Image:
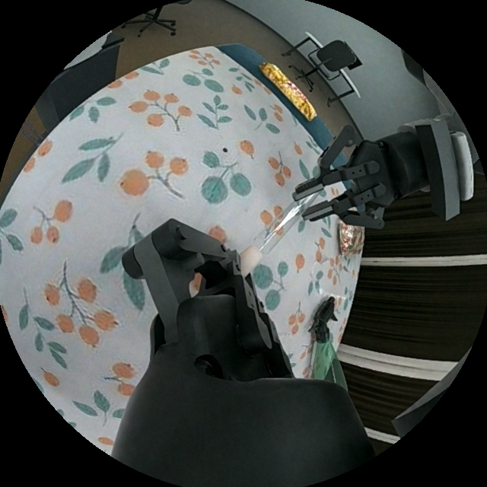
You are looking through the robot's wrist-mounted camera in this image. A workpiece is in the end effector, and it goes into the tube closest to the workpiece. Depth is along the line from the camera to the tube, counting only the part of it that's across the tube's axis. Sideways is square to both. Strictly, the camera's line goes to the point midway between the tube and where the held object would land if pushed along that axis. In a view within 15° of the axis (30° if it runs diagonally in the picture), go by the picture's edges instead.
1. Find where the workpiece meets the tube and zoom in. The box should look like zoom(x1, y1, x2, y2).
zoom(200, 190, 300, 290)
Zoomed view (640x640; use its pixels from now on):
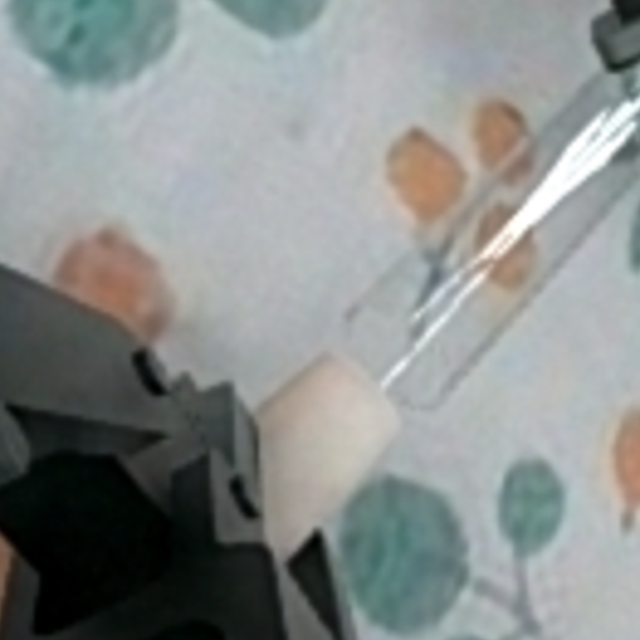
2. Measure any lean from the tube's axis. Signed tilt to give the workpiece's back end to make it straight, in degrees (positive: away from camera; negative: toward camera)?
-12°
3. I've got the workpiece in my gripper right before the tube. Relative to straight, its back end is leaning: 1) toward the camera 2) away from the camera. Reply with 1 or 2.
2
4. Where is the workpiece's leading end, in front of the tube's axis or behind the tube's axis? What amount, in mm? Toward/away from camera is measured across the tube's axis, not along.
3 mm behind
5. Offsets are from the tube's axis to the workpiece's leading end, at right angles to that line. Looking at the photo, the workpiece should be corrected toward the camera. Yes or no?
Yes
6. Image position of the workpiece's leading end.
(361, 391)
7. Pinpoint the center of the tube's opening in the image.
(392, 357)
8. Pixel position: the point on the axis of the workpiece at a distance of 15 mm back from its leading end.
(289, 462)
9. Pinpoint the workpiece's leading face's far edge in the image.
(350, 403)
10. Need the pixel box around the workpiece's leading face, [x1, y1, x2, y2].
[321, 349, 402, 432]
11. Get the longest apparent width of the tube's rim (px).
119
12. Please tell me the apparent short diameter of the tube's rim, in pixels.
64
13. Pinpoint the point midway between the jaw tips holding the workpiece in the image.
(221, 522)
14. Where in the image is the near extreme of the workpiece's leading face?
(373, 378)
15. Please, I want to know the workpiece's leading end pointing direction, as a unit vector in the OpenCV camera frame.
[0.70, -0.66, 0.28]
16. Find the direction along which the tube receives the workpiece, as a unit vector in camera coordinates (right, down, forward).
[0.64, -0.60, 0.48]
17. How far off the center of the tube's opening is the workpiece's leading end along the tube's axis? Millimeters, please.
6 mm
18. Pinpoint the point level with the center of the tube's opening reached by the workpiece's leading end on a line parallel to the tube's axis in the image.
(385, 367)
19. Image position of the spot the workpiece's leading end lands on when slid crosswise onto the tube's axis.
(368, 382)
